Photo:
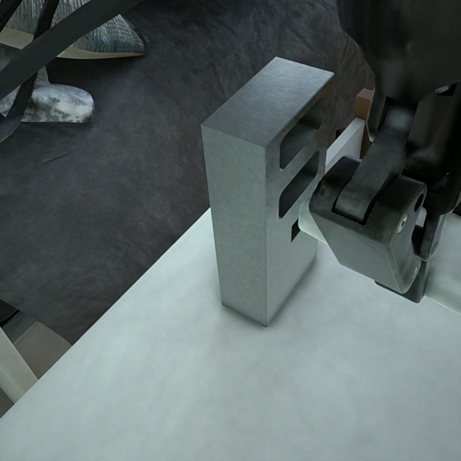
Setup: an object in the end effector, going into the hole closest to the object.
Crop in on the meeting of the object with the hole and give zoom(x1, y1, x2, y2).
zoom(181, 30, 461, 310)
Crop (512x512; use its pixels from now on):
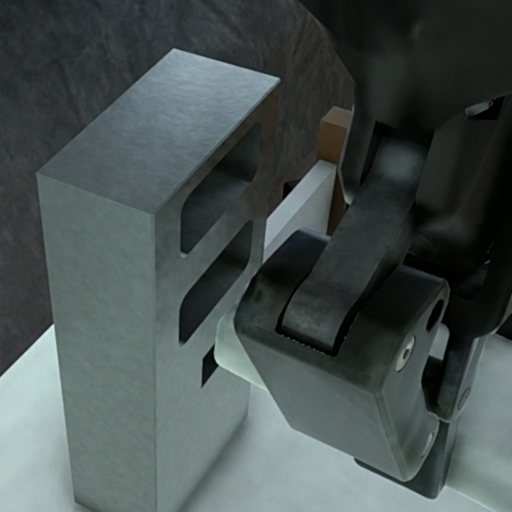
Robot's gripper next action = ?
Tilt the object's rear end 5 degrees toward the top of the picture, pivoting on its leading end. Move the object 1 mm toward the top of the picture and 1 mm nearer to the camera. Then guide it straight in.
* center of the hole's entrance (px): [216, 281]
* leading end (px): [251, 299]
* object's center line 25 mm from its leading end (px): [331, 339]
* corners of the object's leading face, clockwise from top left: [291, 239], [283, 282], [209, 361], [214, 319]
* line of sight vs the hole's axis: 71 degrees
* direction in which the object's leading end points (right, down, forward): [-0.79, -0.45, 0.42]
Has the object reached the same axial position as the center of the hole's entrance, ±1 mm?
no
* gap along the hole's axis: 11 mm
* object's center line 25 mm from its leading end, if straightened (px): [335, 332]
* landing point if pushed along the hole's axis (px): [216, 286]
